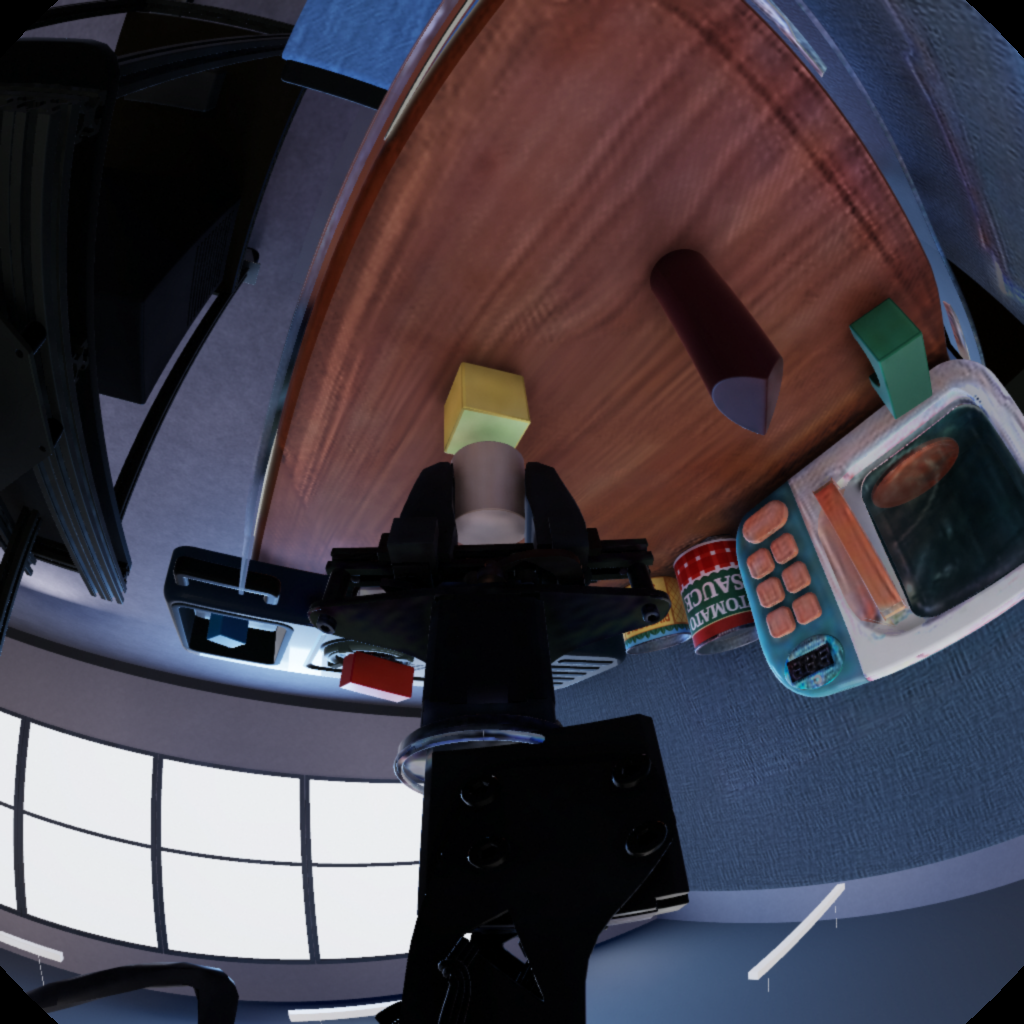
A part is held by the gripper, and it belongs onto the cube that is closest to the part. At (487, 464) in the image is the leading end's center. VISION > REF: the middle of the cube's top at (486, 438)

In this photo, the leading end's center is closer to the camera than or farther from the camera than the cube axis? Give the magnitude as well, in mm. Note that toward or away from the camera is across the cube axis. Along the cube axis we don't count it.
Closer, 3.7 mm
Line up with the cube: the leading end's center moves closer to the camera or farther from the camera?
Farther
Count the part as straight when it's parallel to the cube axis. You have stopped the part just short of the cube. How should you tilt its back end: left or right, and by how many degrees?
Right, 2.0°
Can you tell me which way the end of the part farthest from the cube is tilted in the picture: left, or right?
Left
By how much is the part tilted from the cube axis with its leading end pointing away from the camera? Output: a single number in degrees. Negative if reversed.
-1.1
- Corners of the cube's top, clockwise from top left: (462, 407), (532, 421), (506, 465), (442, 453)
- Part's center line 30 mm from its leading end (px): (489, 530)
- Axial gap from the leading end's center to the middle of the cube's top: 17.4 mm
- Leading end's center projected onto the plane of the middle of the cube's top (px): (485, 432)
